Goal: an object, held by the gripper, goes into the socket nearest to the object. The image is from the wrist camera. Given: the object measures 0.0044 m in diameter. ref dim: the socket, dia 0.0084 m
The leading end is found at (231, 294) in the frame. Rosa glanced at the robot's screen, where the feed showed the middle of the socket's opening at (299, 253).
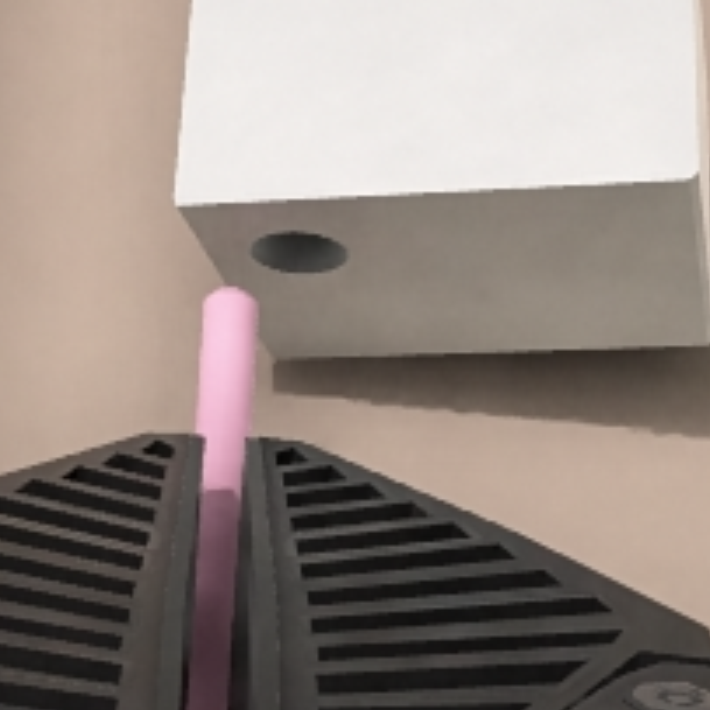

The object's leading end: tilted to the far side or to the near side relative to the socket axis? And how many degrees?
0°
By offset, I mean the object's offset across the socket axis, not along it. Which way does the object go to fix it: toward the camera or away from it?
Away from the camera, 2.4 mm.
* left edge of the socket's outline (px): (249, 249)
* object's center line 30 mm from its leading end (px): (210, 657)
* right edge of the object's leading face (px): (258, 296)
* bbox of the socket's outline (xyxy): [249, 232, 348, 273]
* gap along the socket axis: 0.0052 m
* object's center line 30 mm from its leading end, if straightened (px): (204, 657)
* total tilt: 1°
